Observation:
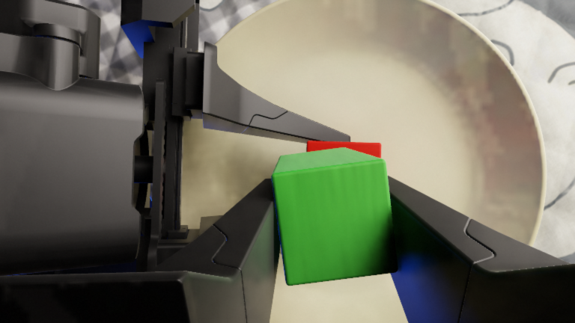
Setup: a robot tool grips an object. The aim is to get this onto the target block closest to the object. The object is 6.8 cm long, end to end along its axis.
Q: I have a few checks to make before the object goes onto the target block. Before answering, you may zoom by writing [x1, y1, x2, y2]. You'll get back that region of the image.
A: [220, 90, 440, 310]
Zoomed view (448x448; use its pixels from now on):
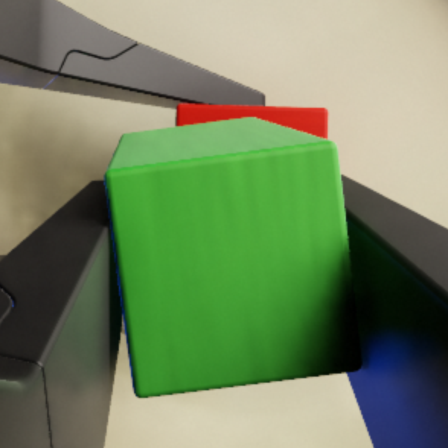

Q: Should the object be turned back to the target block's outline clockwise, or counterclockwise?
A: clockwise

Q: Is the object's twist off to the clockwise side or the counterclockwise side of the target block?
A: counterclockwise

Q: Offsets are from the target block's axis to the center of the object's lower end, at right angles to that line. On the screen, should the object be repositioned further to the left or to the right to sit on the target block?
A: It should be repositioned further to the right.

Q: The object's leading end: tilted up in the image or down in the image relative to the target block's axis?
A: Up

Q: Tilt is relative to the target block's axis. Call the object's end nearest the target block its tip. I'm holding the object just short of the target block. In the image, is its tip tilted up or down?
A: Up

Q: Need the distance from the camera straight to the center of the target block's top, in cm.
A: 16.3 cm

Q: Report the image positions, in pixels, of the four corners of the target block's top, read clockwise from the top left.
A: (175, 102), (329, 106), (324, 261), (170, 254)

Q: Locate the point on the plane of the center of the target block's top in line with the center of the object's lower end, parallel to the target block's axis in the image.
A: (197, 191)

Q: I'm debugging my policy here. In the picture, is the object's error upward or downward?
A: Downward

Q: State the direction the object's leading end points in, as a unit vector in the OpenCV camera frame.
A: [0.01, -0.08, 1.00]

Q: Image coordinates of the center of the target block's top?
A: (249, 181)

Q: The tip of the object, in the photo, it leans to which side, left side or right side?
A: left

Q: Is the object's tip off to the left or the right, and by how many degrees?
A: The left, 6°

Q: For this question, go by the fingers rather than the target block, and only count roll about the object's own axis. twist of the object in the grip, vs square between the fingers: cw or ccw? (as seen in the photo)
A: ccw

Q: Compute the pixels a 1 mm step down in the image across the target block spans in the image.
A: 4.7
